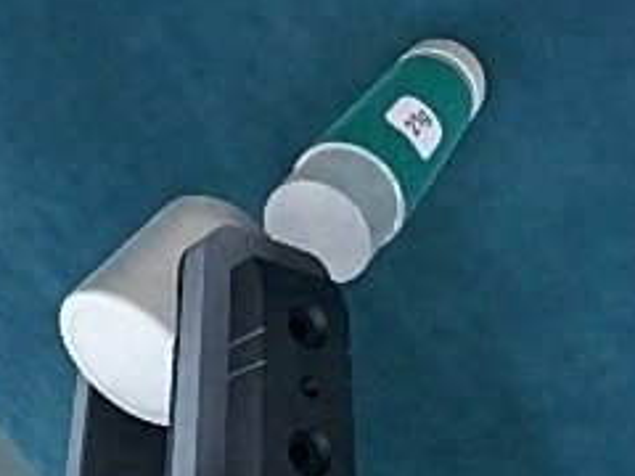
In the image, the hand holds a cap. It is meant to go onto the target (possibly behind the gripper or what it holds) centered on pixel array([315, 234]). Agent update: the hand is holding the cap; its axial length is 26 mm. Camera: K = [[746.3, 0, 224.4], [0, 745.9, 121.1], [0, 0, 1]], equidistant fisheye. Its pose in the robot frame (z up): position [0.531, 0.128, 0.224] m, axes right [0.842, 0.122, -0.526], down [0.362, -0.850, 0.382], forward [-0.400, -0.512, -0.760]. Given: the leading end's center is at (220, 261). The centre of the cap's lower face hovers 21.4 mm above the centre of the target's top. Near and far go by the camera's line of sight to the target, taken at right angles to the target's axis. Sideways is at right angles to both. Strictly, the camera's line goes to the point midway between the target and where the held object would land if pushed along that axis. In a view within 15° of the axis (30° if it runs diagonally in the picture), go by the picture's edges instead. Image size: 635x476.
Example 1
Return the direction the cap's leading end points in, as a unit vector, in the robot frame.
[-0.04, 0.05, -1.00]

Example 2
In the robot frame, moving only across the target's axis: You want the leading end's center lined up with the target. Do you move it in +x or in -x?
+x

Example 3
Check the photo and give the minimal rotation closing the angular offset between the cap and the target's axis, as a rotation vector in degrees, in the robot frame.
[-3, -2, 0]

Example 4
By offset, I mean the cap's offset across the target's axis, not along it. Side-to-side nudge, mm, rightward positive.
8.7 mm

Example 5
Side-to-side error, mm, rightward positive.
-8.7 mm

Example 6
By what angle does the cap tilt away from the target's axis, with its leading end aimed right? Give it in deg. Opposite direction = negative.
-3

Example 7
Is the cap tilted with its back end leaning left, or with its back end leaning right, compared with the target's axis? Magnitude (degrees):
right, 3°
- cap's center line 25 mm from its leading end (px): (130, 359)
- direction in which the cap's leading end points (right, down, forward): [0.50, -0.44, 0.75]
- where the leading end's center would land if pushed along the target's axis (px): (282, 200)
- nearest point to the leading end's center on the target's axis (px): (257, 299)
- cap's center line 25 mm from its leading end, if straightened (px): (125, 351)
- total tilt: 3°
